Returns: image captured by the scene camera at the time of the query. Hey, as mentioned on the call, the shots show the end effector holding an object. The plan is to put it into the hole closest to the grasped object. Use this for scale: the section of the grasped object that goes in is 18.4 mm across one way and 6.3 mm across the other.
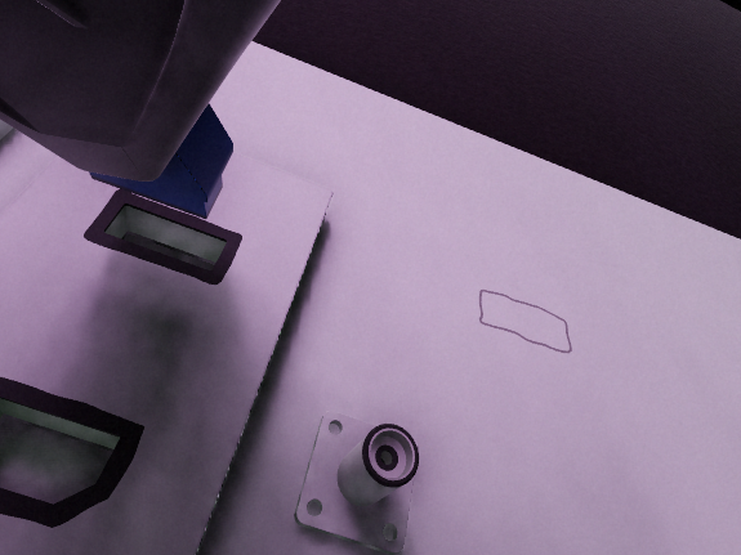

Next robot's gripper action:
Swing the object's tail end 7.3° to the right and 12.5° further from the camera, pivoting on its bottom. Move the object 1.4 mm to the right and 1.0 mm nearer to the camera. Then guide it straight in.
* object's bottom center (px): [159, 182]
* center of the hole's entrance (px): [167, 236]
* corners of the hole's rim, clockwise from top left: [124, 201], [228, 240], [211, 271], [101, 232]
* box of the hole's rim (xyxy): [101, 201, 228, 271]
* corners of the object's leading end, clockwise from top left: [112, 146], [223, 186], [206, 219], [91, 178]
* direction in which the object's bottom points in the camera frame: [-0.22, 0.41, 0.89]
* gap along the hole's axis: 13.4 mm
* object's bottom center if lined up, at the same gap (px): [168, 187]
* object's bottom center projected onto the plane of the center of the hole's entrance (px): [159, 232]
